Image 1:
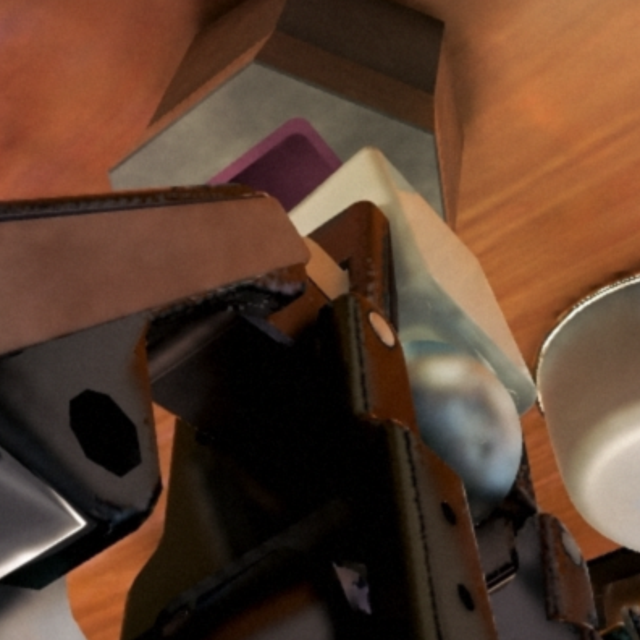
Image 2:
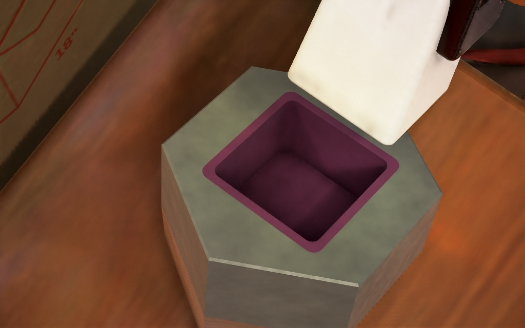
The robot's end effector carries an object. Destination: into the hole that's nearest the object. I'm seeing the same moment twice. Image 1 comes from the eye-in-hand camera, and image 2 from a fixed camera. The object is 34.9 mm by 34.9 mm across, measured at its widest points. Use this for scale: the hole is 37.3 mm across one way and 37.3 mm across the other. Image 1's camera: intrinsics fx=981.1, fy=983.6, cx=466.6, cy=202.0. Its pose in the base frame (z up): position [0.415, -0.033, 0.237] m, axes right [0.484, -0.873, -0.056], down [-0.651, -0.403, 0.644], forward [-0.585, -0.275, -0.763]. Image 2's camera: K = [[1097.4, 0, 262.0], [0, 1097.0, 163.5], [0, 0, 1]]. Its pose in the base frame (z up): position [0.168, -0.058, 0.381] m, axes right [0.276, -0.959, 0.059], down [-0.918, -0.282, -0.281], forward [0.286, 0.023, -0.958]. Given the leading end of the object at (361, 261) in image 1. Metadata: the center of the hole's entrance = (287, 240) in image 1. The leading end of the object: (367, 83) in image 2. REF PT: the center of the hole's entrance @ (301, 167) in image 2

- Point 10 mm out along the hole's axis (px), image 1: (281, 259)
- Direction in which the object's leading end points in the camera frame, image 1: [-0.23, -0.30, 0.93]
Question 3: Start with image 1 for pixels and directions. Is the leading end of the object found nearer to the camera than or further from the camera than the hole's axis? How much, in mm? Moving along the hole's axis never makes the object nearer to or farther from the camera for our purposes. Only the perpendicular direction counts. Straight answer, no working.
Nearer, 11 mm
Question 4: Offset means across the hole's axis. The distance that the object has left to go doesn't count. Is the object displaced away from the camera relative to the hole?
No
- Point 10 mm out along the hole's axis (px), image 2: (305, 146)
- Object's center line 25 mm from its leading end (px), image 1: (379, 312)
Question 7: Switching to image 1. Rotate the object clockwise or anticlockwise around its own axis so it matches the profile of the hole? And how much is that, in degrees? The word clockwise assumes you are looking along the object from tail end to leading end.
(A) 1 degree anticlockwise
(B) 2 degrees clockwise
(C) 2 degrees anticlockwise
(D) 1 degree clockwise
B
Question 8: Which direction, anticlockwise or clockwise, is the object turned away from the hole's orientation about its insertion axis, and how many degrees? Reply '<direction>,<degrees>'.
anticlockwise,2
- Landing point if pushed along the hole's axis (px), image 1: (368, 212)
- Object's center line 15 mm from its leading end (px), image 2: (385, 44)
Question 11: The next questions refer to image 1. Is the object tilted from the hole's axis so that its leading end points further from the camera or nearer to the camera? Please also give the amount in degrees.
Further, 6 degrees
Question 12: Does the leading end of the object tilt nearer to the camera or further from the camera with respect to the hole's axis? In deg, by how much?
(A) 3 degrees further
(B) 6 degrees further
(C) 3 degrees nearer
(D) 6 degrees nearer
B
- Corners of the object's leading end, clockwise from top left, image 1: (232, 259), (370, 139), (481, 262), (352, 374)
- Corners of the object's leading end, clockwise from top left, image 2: (283, 78), (349, 23), (449, 89), (388, 150)
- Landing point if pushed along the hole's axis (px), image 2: (354, 140)
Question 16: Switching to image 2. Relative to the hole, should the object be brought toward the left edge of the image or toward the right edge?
It should be brought toward the left edge.
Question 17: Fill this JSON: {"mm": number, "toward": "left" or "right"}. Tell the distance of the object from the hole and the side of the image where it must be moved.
{"mm": 14, "toward": "left"}
